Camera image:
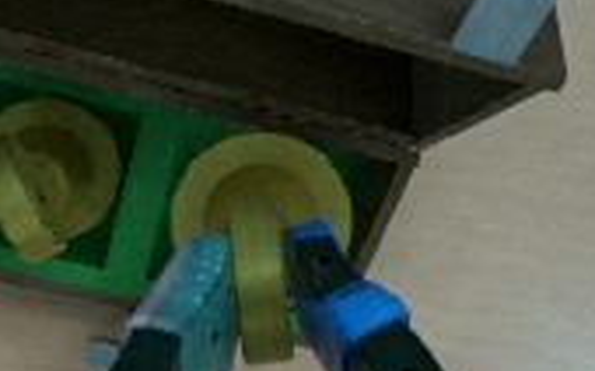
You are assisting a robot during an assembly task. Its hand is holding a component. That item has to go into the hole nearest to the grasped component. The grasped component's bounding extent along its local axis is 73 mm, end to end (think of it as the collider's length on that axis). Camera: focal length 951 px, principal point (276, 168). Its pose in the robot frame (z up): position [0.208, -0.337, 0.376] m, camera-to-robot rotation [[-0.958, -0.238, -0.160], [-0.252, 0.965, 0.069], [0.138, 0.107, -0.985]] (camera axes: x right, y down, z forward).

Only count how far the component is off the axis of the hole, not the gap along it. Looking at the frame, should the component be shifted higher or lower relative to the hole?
Lower
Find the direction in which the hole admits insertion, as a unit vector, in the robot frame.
[0.00, 0.00, -1.00]
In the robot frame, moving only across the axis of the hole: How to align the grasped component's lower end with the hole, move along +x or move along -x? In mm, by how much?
-x, 2 mm
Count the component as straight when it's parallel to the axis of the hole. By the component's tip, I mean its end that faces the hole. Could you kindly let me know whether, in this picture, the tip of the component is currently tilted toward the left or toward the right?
The tip is tilted toward the right.
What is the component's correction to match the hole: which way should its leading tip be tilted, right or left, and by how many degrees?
Left, 7 degrees
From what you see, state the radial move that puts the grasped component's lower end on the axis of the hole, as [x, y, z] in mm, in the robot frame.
[-1.9, 8.0, 0.0]
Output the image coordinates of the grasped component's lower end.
(261, 216)
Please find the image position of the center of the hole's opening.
(240, 220)
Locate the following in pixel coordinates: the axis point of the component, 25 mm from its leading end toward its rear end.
(261, 238)
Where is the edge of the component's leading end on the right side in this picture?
(349, 216)
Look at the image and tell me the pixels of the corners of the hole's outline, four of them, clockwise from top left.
(182, 124), (335, 163), (295, 313), (143, 279)
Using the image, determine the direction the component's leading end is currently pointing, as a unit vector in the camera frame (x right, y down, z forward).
[-0.02, -0.12, 0.99]
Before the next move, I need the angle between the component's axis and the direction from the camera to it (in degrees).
10°
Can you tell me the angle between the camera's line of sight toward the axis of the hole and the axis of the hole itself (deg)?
11°
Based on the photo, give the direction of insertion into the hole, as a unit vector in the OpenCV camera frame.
[-0.14, -0.11, 0.98]
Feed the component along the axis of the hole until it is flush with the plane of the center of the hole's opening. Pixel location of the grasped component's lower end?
(240, 190)
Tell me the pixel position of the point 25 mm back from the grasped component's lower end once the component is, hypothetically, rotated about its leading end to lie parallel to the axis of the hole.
(276, 236)
